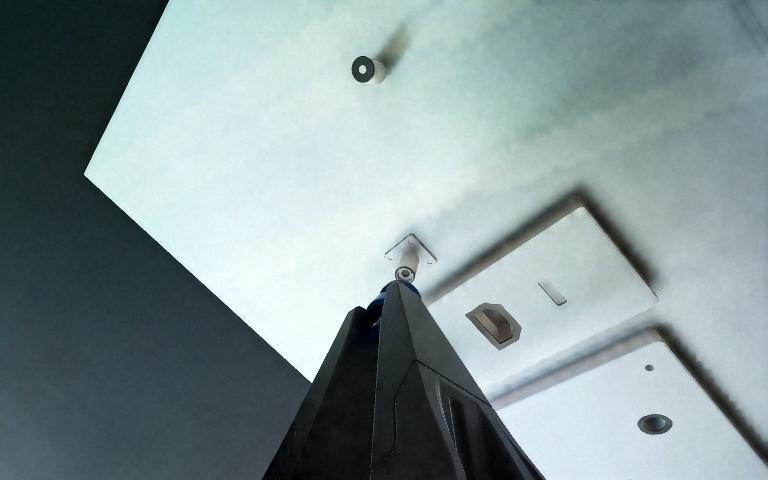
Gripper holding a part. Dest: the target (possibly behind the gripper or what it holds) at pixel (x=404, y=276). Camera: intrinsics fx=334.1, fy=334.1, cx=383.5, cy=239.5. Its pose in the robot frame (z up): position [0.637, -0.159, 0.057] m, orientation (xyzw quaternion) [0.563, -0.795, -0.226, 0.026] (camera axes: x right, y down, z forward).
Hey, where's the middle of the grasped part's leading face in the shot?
x=401, y=299
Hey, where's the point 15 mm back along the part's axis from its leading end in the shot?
x=385, y=320
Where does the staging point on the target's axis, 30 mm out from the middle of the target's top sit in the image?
x=390, y=320
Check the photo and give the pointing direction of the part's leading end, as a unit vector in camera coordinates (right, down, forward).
[0.36, -0.25, 0.90]
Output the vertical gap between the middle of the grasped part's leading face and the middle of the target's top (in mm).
23
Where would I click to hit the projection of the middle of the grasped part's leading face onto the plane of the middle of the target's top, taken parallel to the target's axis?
x=411, y=267
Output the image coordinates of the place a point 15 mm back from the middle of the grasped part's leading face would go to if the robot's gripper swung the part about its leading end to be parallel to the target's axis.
x=393, y=327
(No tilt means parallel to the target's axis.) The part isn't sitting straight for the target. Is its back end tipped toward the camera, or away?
Toward
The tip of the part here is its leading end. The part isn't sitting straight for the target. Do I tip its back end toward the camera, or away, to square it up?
Away
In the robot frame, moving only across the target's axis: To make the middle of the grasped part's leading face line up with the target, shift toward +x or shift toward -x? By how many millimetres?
3 mm -x
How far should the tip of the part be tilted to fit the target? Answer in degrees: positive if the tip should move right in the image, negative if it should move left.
-10.6°
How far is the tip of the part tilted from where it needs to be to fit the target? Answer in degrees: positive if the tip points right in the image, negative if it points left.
+10.6°
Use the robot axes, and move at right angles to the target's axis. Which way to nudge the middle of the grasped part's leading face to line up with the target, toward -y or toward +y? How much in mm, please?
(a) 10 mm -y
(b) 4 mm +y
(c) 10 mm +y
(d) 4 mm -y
b
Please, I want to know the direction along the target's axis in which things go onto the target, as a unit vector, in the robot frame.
[0.00, 0.00, -1.00]
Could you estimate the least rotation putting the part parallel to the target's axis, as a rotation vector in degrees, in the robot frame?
[6, -10, 0]
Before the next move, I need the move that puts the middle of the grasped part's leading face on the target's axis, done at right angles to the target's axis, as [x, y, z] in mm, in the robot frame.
[-3.0, 3.9, 0.0]
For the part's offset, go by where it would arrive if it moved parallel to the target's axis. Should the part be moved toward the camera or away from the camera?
away from the camera
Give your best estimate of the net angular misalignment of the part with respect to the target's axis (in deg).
11.6
